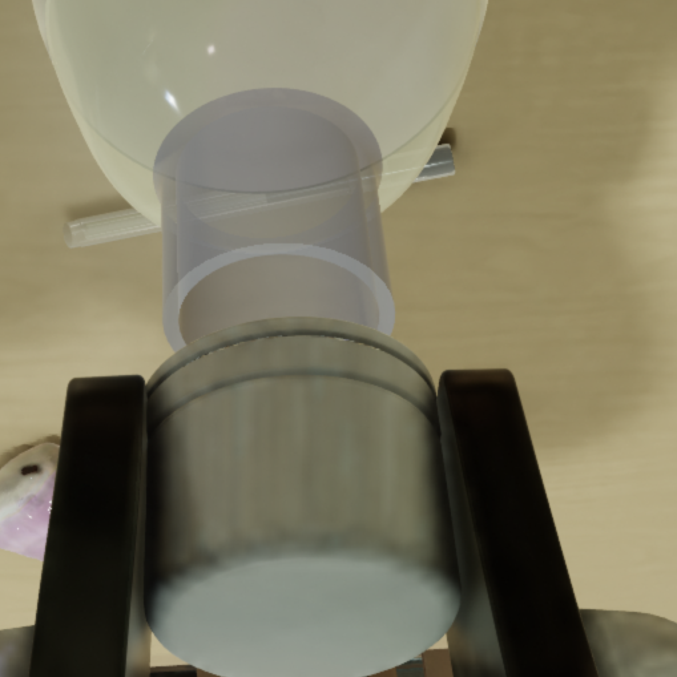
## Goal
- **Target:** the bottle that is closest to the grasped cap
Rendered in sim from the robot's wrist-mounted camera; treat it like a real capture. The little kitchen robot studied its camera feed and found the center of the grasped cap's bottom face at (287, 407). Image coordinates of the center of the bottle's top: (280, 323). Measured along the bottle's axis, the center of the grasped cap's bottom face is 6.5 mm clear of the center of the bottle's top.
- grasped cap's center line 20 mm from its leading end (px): (296, 584)
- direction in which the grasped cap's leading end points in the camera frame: [-0.04, -0.72, 0.70]
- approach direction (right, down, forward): [-0.04, -0.72, 0.69]
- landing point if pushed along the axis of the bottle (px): (284, 358)
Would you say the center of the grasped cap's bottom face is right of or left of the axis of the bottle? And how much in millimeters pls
0 mm
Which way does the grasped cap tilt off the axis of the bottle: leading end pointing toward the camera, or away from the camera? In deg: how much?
away, 1°
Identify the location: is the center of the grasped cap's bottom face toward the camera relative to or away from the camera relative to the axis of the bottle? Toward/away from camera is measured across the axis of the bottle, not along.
away
